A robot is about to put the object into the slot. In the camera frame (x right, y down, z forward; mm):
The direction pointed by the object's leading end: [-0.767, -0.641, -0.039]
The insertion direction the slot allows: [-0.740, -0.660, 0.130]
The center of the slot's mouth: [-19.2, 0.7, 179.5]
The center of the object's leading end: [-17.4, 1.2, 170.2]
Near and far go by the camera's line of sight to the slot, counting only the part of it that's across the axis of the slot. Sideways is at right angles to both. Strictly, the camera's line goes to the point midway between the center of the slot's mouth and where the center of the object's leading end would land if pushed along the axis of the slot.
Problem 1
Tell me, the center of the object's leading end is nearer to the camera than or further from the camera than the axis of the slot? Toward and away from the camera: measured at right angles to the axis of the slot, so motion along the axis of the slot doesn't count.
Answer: nearer

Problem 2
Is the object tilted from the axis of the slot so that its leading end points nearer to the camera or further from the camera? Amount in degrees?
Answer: 9.6° nearer

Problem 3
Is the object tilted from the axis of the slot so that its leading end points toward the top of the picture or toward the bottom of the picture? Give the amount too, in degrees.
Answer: 2.5° down

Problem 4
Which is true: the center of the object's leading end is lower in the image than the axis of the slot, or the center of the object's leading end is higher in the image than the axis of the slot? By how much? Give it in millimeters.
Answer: 0.2 mm higher
